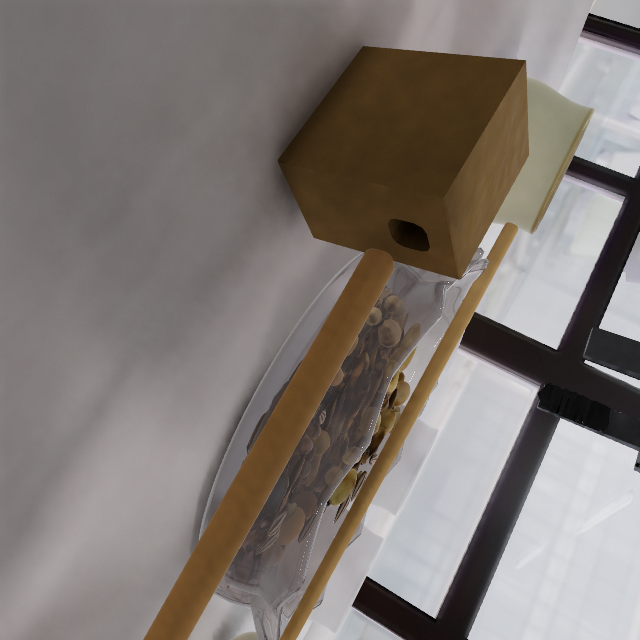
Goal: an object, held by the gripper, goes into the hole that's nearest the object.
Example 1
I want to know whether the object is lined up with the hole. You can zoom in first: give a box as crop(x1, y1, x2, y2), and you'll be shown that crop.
crop(290, 160, 490, 360)
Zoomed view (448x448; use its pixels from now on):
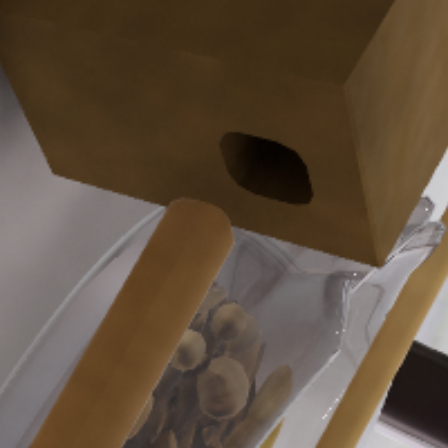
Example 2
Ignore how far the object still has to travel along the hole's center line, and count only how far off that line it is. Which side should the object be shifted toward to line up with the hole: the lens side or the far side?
the lens side
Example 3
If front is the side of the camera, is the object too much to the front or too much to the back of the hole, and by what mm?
Too much to the back, 2.0 mm.
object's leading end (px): (206, 216)
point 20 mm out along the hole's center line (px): (174, 318)
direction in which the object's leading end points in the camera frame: [0.48, -0.82, 0.31]
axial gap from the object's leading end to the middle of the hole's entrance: 0.73 cm
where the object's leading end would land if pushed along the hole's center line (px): (238, 164)
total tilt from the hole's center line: 3°
